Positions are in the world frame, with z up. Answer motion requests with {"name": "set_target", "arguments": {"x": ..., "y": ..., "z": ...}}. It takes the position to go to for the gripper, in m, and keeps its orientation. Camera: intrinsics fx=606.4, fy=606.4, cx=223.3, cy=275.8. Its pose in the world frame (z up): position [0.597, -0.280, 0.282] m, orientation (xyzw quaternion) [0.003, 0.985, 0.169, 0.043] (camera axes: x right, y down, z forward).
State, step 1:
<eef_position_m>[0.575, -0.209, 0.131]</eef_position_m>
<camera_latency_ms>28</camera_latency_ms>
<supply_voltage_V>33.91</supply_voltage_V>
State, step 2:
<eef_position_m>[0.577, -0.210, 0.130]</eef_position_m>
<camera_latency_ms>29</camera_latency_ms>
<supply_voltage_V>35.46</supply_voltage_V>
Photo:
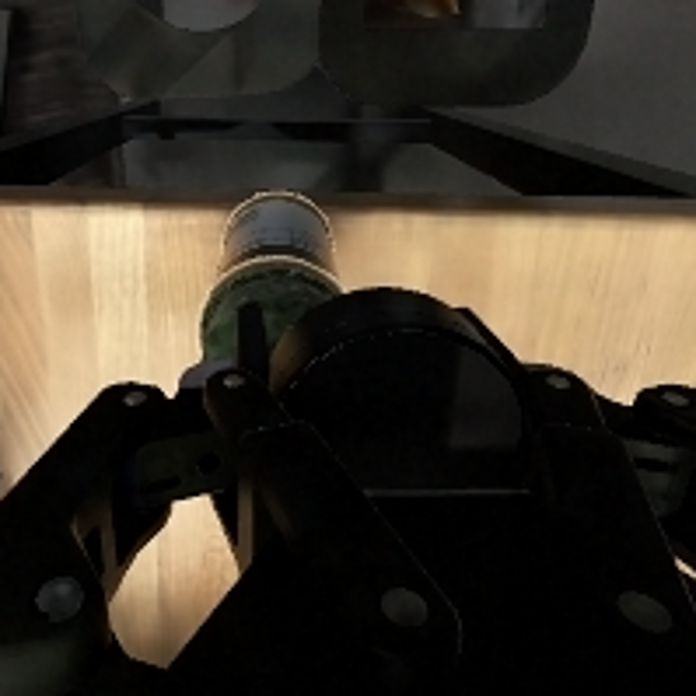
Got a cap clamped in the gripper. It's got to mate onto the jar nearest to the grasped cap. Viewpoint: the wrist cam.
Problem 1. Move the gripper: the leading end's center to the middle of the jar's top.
{"name": "set_target", "arguments": {"x": 0.599, "y": -0.201, "z": 0.104}}

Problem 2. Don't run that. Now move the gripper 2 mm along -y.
{"name": "set_target", "arguments": {"x": 0.577, "y": -0.212, "z": 0.130}}

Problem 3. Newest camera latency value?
29 ms
